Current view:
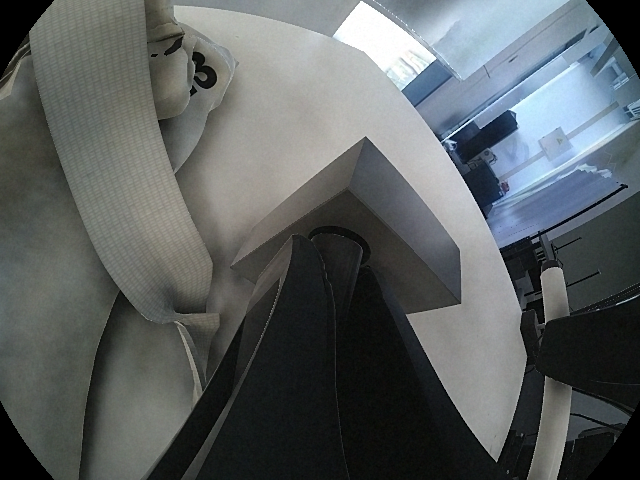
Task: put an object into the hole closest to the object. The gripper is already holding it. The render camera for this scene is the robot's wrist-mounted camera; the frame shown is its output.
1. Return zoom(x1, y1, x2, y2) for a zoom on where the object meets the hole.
zoom(280, 190, 420, 330)
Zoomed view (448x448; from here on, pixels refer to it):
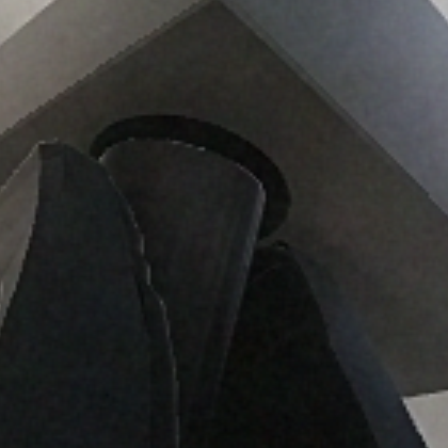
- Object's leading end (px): (183,181)
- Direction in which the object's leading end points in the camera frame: [0.27, -0.87, 0.42]
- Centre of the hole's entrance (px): (187,186)
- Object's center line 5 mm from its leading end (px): (168,234)
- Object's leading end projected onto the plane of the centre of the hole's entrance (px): (191,153)

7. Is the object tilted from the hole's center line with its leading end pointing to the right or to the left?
Left

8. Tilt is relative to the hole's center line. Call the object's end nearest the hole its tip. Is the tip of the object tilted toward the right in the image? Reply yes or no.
no

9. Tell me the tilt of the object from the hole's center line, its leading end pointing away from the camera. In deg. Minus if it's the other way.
-11

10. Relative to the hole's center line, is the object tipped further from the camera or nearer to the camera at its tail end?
Further

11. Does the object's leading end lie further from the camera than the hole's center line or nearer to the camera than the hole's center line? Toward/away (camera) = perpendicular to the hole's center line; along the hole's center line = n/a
Nearer

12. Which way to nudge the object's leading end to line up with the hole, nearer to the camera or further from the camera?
Further
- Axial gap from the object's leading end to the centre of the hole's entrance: 3.1 mm
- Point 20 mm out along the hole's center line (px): (123,382)
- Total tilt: 12°
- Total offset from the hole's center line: 4.9 mm
